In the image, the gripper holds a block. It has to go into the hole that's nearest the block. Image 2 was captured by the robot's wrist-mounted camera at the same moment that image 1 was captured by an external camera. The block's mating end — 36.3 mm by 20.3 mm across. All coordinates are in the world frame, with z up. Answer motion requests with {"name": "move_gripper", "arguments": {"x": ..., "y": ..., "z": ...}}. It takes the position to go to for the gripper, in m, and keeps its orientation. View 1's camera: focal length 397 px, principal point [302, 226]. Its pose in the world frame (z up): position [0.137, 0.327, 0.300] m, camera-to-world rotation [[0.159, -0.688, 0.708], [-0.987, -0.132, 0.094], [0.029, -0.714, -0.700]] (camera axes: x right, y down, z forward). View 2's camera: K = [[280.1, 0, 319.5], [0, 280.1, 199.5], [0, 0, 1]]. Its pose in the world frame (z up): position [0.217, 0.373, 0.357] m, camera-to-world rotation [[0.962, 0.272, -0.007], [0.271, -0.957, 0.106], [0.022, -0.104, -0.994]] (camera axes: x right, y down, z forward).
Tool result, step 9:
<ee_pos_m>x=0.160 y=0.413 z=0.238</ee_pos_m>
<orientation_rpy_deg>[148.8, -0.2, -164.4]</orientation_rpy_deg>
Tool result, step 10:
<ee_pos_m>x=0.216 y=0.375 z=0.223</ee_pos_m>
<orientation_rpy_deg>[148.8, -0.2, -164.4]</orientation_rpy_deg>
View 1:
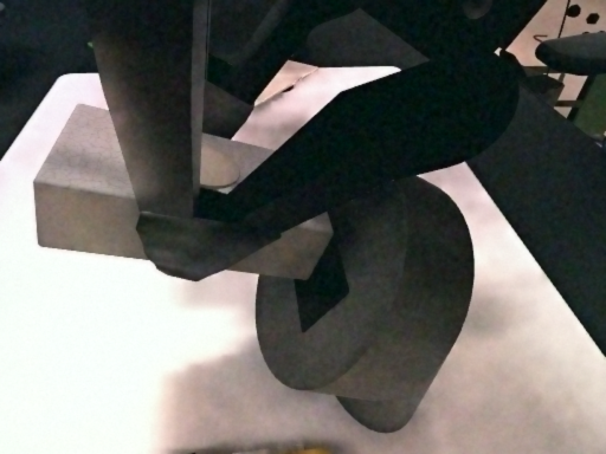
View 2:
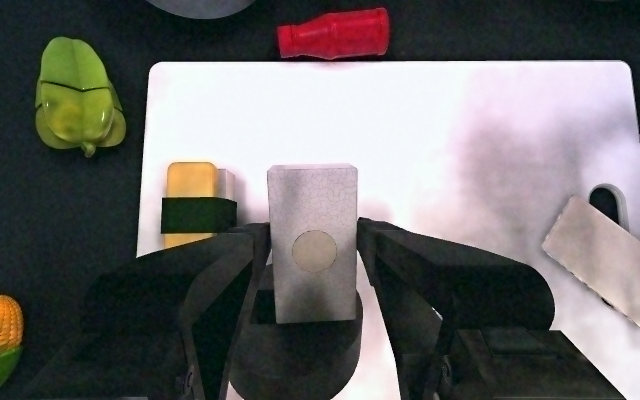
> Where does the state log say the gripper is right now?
x=0.216 y=0.375 z=0.223
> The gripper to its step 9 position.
{"name": "move_gripper", "arguments": {"x": 0.160, "y": 0.413, "z": 0.238}}
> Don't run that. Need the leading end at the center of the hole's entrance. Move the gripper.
{"name": "move_gripper", "arguments": {"x": 0.204, "y": 0.372, "z": 0.216}}
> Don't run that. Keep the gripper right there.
{"name": "move_gripper", "arguments": {"x": 0.216, "y": 0.375, "z": 0.223}}
